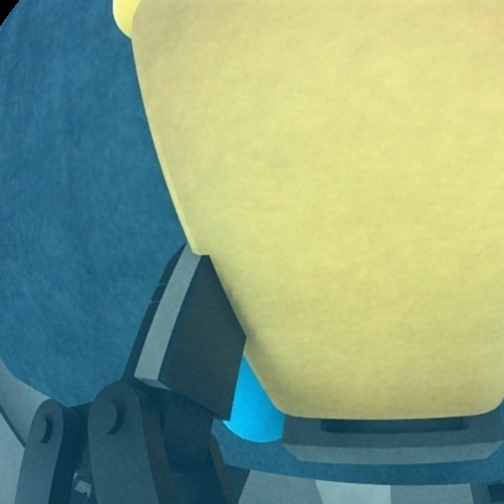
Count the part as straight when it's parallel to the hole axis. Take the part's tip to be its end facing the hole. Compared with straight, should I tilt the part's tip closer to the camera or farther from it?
Farther from the camera.

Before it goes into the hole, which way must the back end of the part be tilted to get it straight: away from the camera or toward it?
The back end must be tilted 4.1° toward the camera.

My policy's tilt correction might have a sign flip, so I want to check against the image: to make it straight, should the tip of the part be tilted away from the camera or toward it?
The tip should be tilted away from the camera.

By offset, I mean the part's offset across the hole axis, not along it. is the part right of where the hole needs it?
no

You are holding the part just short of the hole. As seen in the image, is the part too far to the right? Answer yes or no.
No

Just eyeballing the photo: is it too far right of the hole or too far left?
It's too far left.

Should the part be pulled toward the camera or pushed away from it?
pushed

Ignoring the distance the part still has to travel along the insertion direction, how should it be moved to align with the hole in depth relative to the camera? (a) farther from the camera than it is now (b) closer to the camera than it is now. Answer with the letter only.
a
